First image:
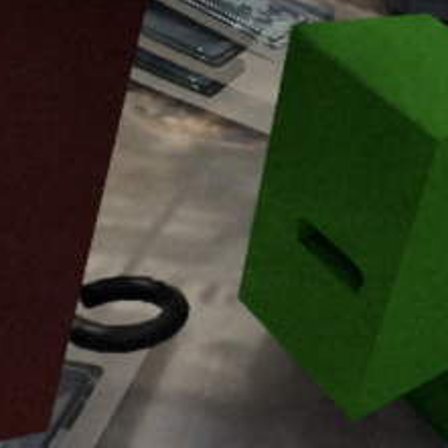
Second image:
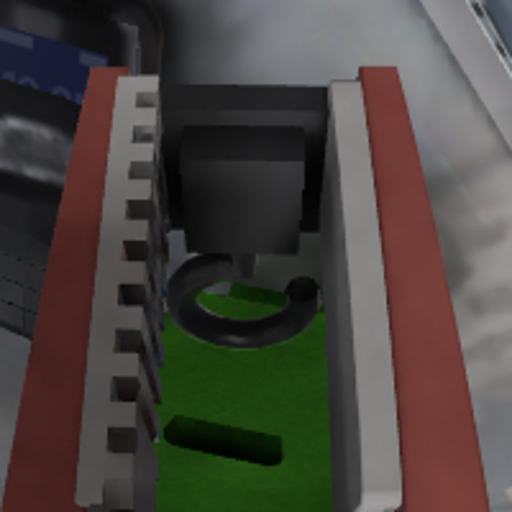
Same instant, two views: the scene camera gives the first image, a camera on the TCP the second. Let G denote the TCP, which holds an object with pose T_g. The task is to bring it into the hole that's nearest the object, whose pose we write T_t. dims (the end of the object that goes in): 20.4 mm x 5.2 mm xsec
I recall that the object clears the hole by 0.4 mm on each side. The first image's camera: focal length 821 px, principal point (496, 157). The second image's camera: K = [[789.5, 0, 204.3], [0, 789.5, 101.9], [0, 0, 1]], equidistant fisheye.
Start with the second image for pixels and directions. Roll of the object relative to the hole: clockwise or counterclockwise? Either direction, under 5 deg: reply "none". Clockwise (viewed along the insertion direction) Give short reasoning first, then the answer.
Across its leading end, its midline runs from (205, 342) to (277, 344)
Matched to the hole, that would run from (206, 336) to (276, 350)
So it's rolled about 13° counterclockwise
So: Counterclockwise

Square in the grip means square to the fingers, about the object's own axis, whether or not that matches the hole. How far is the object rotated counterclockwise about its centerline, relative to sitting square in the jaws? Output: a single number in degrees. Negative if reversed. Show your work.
Across its leading end, its midline runs from (205, 342) to (277, 344)
Square in the fingers, that would run from (205, 343) to (277, 343)
So it's rolled about 2° clockwise
So: -2

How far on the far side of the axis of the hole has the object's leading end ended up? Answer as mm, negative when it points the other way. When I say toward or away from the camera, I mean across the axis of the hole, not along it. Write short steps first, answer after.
The second image: leading end at (241, 343), hole at (224, 440)
The first image: leading end at (182, 294), hole at (328, 254)
Let g be the gap along the axis, d the offset away from the second image's camera, and s the offset to the right in the second image
s ≈ 3.2 mm
In the second image it looks 13.4 mm out along the axis: 0.47 g + 0.88 d - 0.02 s = 13.4
In the first image it looks 25.3 mm out along the axis: 0.82 g + 0.3 d + 0.49 s = 25.3
Solving: g = 29.0 mm, d = -0.2 mm
So: -0.2

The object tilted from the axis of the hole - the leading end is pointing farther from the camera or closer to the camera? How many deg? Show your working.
If it were straight, the object would be seen about 35° from end-on
It's seen about 33° from end-on
Its tail end leans 35 - 33 = 2° closer to the camera, so its leading end points farther from the camera
So: 2 deg farther

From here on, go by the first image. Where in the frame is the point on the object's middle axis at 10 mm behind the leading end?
(124, 311)

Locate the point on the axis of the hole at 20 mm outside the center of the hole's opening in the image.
(239, 285)

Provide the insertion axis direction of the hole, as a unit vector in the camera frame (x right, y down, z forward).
[0.64, -0.19, 0.75]

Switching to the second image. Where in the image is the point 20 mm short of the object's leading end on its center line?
(242, 253)

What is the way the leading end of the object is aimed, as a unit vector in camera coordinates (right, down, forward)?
[0.03, 0.77, 0.64]

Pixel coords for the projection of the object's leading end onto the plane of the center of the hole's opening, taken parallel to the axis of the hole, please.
(243, 440)

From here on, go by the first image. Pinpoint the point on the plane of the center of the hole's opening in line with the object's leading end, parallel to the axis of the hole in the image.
(318, 248)
